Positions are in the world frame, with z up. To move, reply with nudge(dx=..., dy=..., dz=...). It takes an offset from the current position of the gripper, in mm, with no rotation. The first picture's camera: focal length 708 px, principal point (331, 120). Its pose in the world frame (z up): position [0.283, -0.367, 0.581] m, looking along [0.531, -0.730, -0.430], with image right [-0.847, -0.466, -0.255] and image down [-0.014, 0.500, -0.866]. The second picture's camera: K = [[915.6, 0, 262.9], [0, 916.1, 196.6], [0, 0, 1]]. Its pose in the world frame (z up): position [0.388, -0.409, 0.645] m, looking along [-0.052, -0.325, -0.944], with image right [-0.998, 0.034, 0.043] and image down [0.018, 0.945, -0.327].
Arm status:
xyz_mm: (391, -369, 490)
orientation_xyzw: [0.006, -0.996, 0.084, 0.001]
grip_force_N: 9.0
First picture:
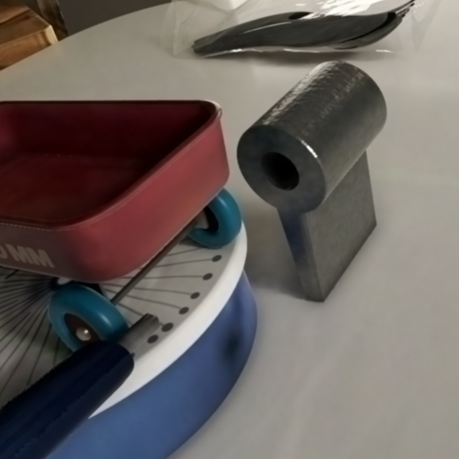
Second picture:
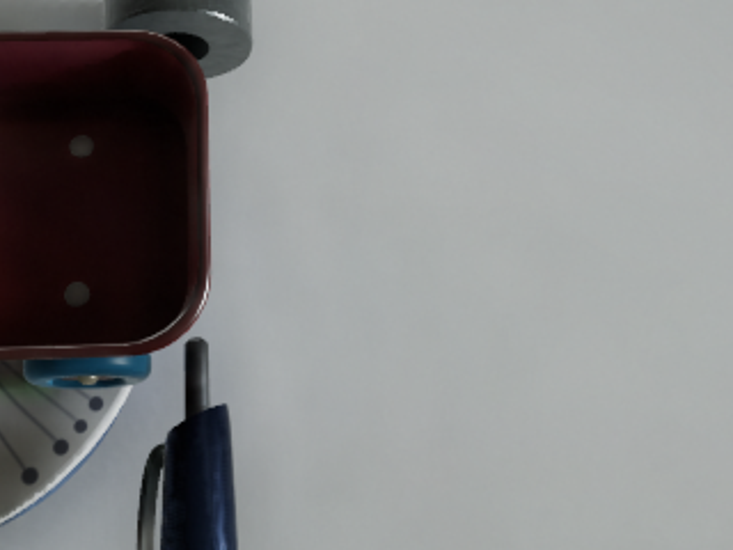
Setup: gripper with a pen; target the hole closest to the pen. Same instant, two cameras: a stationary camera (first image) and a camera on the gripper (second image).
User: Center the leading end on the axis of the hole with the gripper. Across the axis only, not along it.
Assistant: nudge(dx=3, dy=0, dz=0)
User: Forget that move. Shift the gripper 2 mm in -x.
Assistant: nudge(dx=-2, dy=0, dz=0)
